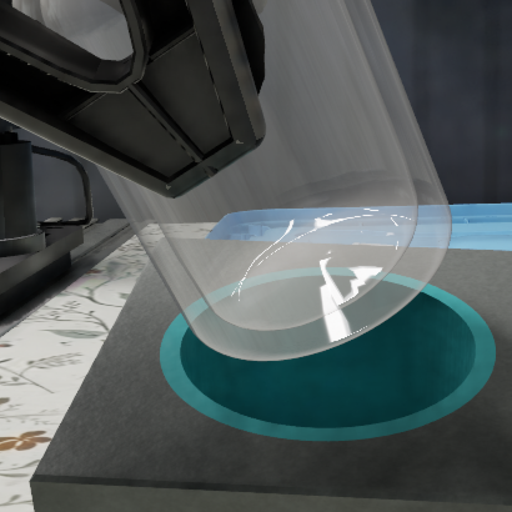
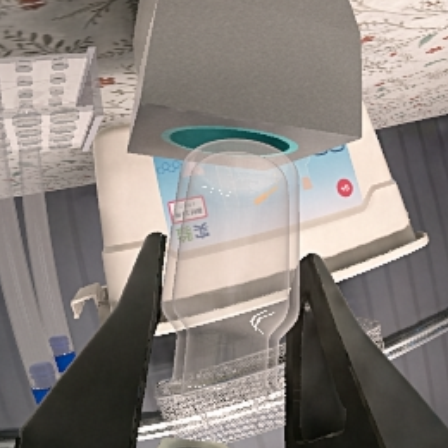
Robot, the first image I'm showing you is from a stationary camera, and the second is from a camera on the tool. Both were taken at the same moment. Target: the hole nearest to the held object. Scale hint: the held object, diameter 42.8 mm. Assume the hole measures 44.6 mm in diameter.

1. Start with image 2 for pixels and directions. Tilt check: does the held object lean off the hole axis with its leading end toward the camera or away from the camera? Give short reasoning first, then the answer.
If it were straight, the held object would be seen about 81° from end-on
It's seen about 59° from end-on
Its rear end leans 81 - 59 = 22° toward the camera, so its leading end points away from the camera
Final answer: away

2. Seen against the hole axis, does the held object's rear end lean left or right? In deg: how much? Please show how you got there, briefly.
Leading end at (240, 166)
50 mm back along its center line: (230, 301)
If it were straight, that would be at (230, 302)
The difference has a component of 0.9 px left
At about 2.99 px/mm, that's 0.9 / 2.99 = 0.3 mm
Its rear end leans asin(0.3 / 50) = 0° that way
Final answer: 0°

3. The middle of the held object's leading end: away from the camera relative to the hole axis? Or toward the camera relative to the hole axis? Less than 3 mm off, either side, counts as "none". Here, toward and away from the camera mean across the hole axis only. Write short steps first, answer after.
Image 2: leading end at (240, 166), hole at (229, 143)
Image 1: leading end at (327, 280), hole at (328, 342)
Let g be the gap along the axis, d the offset away from image 2's camera, and s the offset to the right in image 2
s ≈ 4.7 mm
In image 2 it looks 8.1 mm out along the axis: 0.98 g + 0.2 d = 8.1
In image 1 it looks -0.2 mm across the axis (right is positive): 0.98 d - 0.18 s = -0.2
Solving: g = 8.1 mm, d = 0.7 mm
Final answer: none

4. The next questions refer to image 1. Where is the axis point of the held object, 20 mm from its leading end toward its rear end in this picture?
(274, 170)

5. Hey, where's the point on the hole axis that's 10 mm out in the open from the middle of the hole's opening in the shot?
(328, 284)

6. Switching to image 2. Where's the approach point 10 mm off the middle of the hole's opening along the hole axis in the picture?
(227, 170)

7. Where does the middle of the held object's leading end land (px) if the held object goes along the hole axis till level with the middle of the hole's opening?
(241, 145)

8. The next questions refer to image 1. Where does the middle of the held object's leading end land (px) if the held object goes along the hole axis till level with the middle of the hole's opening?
(327, 327)

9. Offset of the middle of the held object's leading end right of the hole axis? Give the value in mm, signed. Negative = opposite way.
-0.2

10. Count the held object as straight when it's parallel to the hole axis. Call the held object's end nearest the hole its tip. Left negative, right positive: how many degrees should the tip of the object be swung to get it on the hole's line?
-22°

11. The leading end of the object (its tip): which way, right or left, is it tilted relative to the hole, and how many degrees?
Right, 22°
